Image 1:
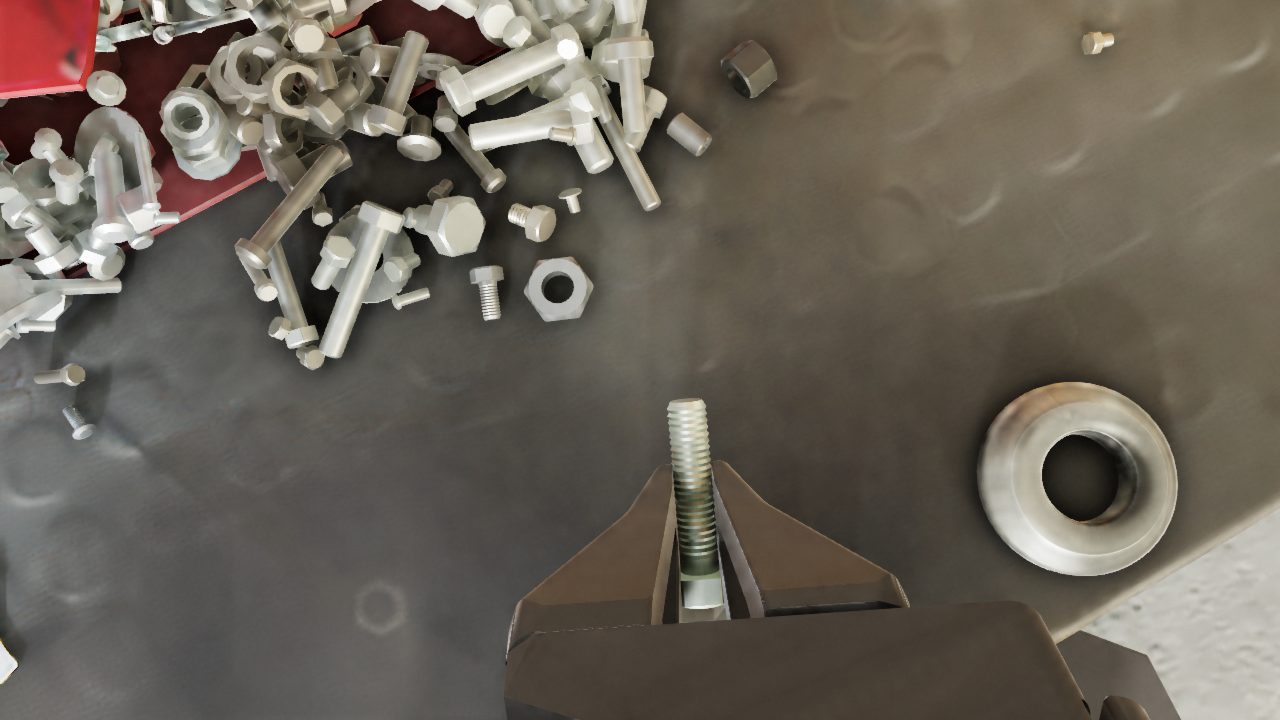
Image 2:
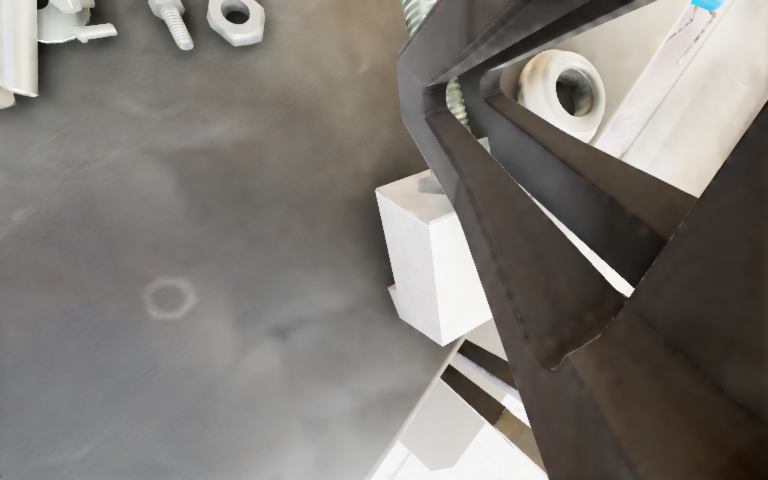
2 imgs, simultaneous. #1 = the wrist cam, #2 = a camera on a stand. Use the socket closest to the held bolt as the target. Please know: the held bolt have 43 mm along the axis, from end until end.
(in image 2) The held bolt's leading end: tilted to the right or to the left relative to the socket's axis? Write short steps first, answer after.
Leading end at (460, 172)
30 mm back along its center line: (429, 37)
If it were straight, that would be at (454, 21)
The difference has a component of 27.1 px to the left
At about 5.12 px/mm, that's 27.1 / 5.12 = 5.3 mm
Its rear end leans asin(5.3 / 30) = 10° that way, so its leading end points to the right
Answer: right
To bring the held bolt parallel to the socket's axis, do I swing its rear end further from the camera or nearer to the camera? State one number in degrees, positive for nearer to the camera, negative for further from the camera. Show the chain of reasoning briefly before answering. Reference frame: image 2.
If it were straight, the held bolt would be seen about 70° from end-on
It's seen about 83° from end-on
Its rear end leans 83 - 70 = 13° further from the camera, so its leading end points nearer to the camera
Answer: 13
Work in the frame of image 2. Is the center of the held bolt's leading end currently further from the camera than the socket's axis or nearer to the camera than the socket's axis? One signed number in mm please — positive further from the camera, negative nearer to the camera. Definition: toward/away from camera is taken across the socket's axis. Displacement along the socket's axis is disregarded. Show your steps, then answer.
Image 2: leading end at (460, 172), socket at (445, 181)
Image 1: leading end at (702, 598), socket at (693, 599)
Let g be the gap along the axis, d the offset away from image 2's camera, and s the offset to the right in image 2
s ≈ 3.8 mm
In image 2 it looks 2.0 mm out along the axis: 0.93 g + 0.37 d - 0.01 s = 2.0
In image 1 it looks 2.0 mm across the axis (right is positive): 0.6 d + 0.8 s = 2.0
Solving: g = 2.9 mm, d = -1.7 mm
Answer: -1.7
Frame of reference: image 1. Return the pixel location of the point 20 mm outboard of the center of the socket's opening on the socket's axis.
(687, 520)
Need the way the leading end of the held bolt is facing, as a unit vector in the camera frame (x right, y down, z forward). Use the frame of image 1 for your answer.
[0.09, 0.99, 0.07]
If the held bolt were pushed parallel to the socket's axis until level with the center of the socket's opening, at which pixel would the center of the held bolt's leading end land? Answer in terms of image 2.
(460, 182)
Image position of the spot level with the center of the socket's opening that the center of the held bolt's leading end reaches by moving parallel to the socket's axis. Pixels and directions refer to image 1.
(703, 609)
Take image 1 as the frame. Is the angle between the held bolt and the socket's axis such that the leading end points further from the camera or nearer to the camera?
nearer
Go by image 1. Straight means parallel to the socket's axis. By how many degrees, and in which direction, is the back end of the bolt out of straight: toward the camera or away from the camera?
17°, away from the camera
